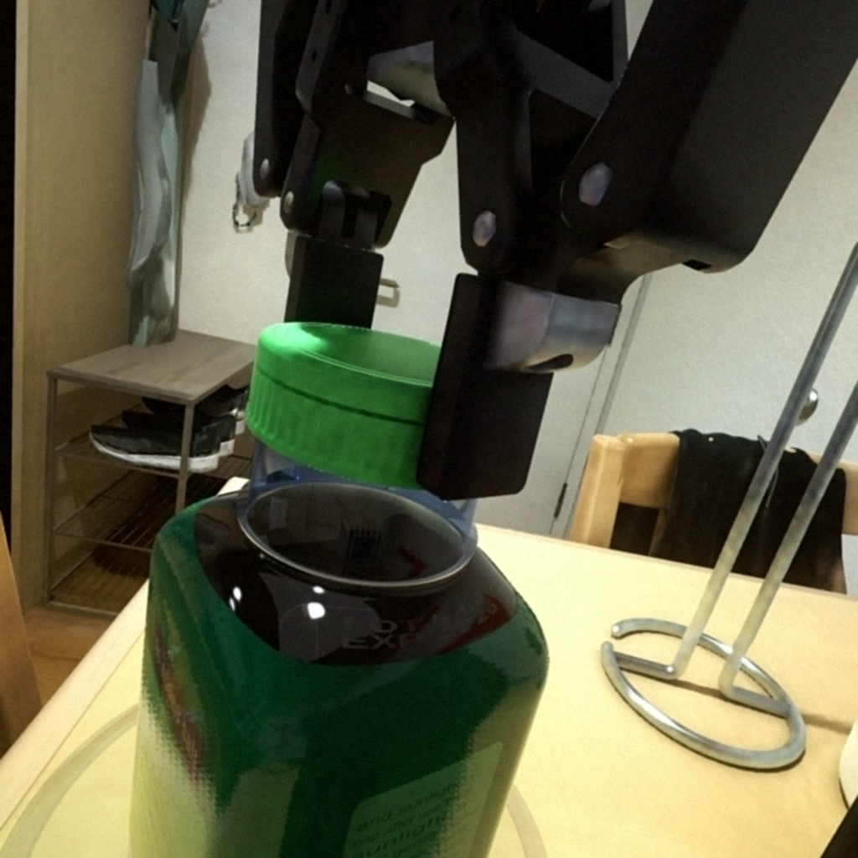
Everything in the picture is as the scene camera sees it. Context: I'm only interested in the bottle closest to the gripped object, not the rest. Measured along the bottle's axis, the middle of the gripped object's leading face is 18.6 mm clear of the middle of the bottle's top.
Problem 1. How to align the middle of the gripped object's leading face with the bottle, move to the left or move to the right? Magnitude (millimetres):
1 mm left
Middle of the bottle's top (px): (361, 508)
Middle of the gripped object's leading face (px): (380, 433)
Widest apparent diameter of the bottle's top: 243 px
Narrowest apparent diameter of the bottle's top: 108 px
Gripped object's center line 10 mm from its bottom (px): (389, 391)
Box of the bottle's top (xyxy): [239, 460, 478, 576]
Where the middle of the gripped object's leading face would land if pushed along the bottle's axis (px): (365, 507)
